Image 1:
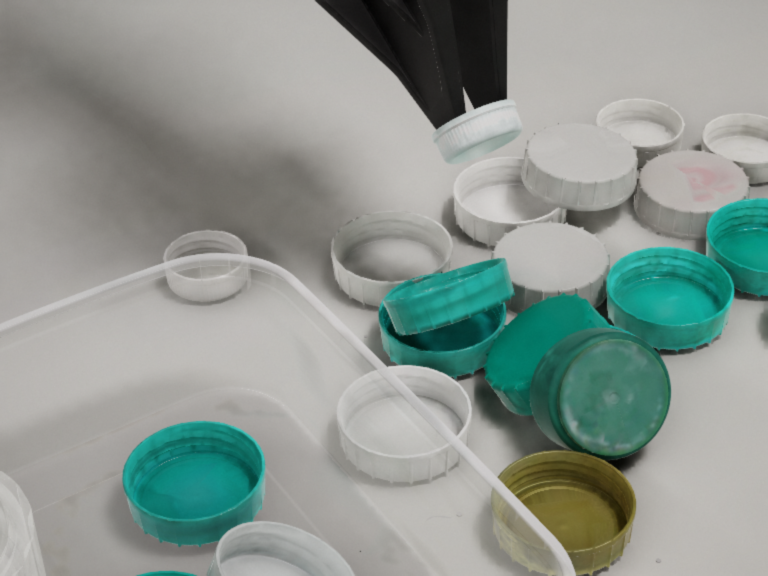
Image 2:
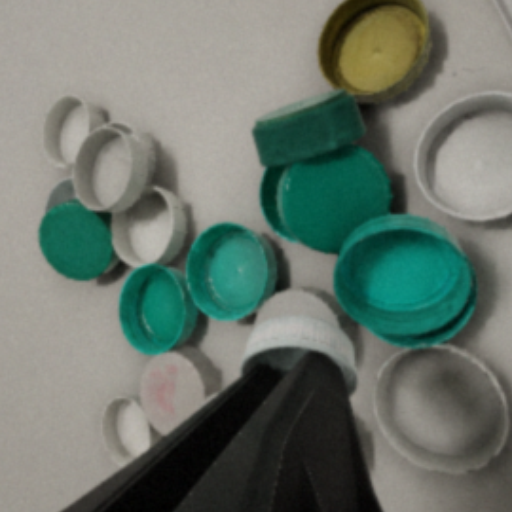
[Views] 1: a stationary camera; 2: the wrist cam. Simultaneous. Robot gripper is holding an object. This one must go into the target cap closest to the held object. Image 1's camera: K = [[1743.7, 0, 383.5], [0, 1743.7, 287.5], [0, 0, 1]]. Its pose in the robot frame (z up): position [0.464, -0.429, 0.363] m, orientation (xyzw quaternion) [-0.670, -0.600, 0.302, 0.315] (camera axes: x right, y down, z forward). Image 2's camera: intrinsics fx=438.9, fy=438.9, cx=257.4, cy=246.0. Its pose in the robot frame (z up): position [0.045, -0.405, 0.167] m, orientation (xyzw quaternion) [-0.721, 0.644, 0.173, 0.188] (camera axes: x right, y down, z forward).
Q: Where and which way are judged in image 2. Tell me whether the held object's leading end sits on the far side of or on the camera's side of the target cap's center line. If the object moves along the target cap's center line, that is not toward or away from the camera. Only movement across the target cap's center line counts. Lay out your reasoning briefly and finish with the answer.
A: Image 2: leading end at [300, 344], target cap at [399, 285]
Image 1: leading end at [485, 148], target cap at [444, 279]
Let g be the gap along the axis, d the offset away from image 2's camera, and s the offset to the right in image 2
s ≈ -25.4 mm
In image 2 it looks 14.2 mm out along the axis: 0.59 g + 0.8 d + 0.12 s = 14.2
In image 1 it looks 34.0 mm out along the axis: 1.0 g + 0.1 d + 0.01 s = 34.0
Solving: g = 34.7 mm, d = -4.0 mm
Answer: camera's side
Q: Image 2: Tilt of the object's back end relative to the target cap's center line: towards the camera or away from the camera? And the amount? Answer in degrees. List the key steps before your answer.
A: Leading end at [300, 344]
10 mm back along its center line: [297, 380]
If it were straight, that would be at [293, 374]
The difference has a component of 5.5 px away from the camera
At about 2.95 px/mm, that's 5.5 / 2.95 = 1.9 mm
Its back end leans asin(1.9 / 10) = 11° that way, so its leading end points towards the camera
Answer: away, 11°
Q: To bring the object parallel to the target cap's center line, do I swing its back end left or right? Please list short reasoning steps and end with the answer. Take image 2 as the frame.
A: Leading end at [300, 344]
10 mm back along its center line: [297, 380]
If it were straight, that would be at [293, 374]
The difference has a component of 3.5 px right
At about 4.27 px/mm, that's 3.5 / 4.27 = 0.8 mm
Its back end leans asin(0.8 / 10) = 5° that way, so its leading end points left
Answer: left
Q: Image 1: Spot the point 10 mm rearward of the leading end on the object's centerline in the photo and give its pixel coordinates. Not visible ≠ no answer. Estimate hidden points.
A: [472, 119]
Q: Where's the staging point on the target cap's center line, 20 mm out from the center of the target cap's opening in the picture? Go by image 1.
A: [423, 219]
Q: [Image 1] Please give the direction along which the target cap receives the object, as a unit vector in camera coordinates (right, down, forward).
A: [0.33, 0.94, 0.09]
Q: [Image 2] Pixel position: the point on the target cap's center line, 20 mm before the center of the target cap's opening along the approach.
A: [401, 329]
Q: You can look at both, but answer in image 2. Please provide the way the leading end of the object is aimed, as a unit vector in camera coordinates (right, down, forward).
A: [0.14, -0.68, 0.72]
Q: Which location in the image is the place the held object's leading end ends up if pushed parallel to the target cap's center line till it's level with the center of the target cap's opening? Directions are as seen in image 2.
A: [317, 267]
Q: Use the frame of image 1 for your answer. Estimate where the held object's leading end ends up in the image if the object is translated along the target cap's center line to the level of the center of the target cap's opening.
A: [521, 254]
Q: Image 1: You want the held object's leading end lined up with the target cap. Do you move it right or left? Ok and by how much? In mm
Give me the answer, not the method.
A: left, 25.2 mm
